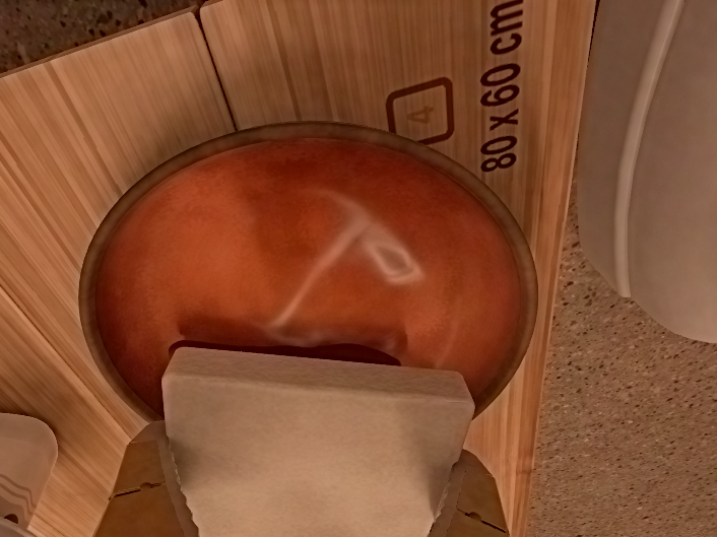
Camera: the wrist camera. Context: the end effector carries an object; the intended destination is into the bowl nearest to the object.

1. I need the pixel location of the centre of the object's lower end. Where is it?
[310, 446]
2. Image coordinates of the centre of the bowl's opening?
[305, 354]
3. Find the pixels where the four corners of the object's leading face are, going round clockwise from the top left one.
[175, 343], [467, 370], [416, 527], [186, 507]
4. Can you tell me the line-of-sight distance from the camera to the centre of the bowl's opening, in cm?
23.2 cm
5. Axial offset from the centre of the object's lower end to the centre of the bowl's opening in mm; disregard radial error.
63 mm
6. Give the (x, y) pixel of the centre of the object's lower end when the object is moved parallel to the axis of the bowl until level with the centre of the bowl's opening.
[311, 334]
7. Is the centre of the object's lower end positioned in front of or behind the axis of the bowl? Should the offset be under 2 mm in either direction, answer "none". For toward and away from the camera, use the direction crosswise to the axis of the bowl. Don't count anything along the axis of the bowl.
in front
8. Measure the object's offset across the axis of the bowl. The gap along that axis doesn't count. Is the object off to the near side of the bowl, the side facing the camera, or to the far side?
near
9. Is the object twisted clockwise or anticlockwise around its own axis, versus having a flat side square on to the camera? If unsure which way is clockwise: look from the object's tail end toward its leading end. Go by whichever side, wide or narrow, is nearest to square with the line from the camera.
clockwise
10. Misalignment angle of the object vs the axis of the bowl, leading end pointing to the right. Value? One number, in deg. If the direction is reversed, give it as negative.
1.0
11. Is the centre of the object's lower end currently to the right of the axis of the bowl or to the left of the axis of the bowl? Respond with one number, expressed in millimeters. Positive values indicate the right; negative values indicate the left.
3
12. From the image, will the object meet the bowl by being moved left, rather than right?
Yes
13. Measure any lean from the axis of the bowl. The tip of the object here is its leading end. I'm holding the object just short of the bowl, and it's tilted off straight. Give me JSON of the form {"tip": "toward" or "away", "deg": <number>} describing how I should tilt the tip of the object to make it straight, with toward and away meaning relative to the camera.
{"tip": "toward", "deg": 12.8}
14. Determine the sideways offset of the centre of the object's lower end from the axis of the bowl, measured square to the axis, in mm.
13 mm
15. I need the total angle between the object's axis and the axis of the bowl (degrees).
12.8°
